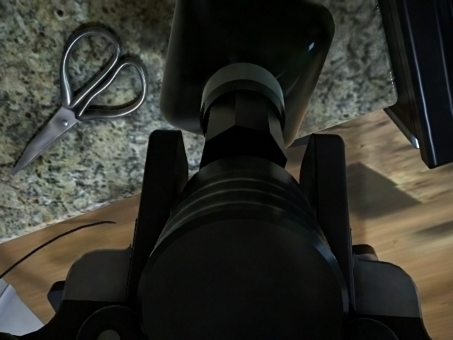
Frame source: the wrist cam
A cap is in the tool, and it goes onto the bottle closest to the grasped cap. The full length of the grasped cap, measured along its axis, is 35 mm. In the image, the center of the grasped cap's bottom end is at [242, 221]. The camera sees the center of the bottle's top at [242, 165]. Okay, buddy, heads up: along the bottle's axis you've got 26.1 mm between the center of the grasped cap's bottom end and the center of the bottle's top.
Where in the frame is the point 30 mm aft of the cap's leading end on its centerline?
[242, 292]
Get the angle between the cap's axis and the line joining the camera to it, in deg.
21°
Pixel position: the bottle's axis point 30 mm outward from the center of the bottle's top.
[243, 232]
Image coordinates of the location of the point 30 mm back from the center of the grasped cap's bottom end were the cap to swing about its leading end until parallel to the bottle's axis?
[243, 333]
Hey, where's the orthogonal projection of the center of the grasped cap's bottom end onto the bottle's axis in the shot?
[242, 222]
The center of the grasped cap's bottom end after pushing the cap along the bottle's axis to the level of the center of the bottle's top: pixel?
[242, 165]
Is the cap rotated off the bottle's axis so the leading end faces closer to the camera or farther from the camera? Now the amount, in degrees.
Farther, 16°
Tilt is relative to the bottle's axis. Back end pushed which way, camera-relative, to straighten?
Away from the camera.
